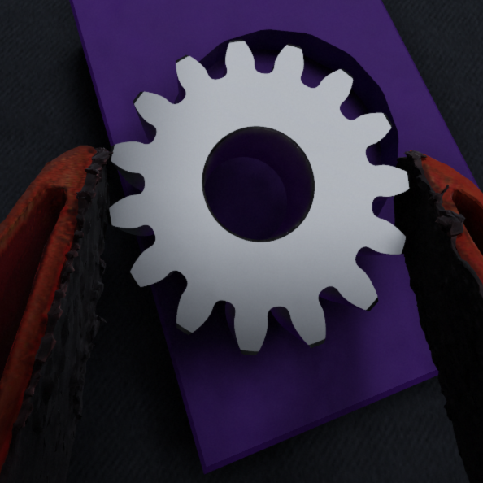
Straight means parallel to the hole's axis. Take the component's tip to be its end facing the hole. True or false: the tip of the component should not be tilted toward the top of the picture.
True

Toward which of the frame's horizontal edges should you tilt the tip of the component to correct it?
Toward the bottom edge

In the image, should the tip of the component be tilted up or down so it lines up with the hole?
down

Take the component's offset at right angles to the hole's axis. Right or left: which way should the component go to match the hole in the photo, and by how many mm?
Right, 9 mm

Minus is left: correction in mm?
9 mm

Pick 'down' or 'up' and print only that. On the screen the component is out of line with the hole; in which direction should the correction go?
up

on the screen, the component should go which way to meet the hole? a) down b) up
b

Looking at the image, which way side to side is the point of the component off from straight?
Right
